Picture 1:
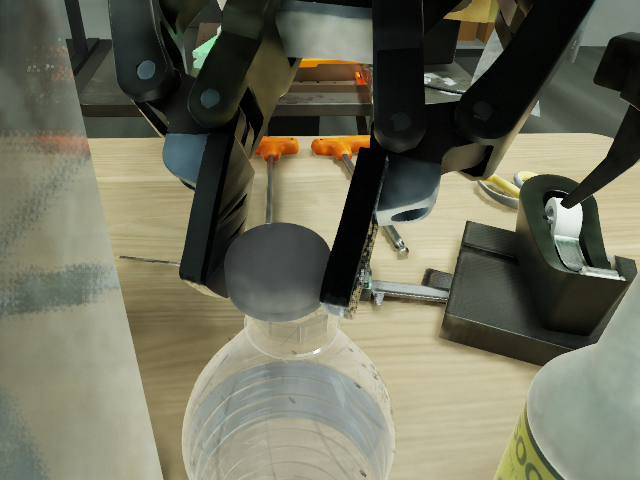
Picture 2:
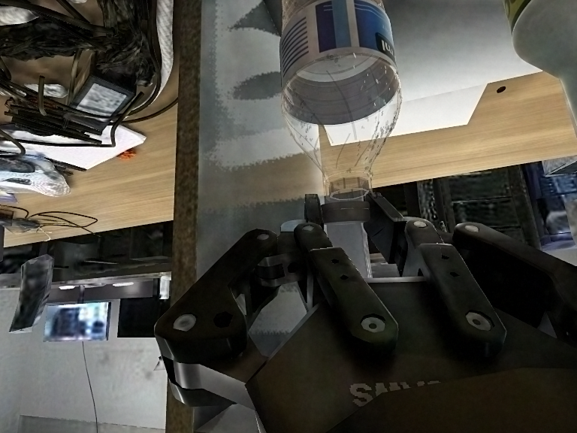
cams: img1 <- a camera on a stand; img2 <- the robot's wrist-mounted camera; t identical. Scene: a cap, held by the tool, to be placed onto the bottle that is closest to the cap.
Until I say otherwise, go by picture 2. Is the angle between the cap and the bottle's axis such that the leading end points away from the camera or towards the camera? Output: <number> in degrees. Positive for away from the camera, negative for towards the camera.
-8.0
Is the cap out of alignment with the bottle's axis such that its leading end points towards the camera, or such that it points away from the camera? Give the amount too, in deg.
towards, 8.0 degrees
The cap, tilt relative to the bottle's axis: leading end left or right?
right
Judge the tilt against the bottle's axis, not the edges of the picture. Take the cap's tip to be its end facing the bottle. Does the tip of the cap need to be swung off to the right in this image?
No.
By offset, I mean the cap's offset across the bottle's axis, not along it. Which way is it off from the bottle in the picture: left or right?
Left
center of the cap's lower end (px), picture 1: (279, 281)
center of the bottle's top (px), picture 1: (293, 298)
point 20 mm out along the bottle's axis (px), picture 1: (294, 234)
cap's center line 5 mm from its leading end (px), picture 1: (279, 267)
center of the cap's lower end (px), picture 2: (343, 204)
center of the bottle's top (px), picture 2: (349, 194)
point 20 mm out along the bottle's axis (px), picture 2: (352, 231)
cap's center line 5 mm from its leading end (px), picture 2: (344, 214)
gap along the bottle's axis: 5.4 mm
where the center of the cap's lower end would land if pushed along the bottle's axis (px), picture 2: (342, 195)
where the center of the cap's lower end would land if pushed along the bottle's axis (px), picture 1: (279, 298)
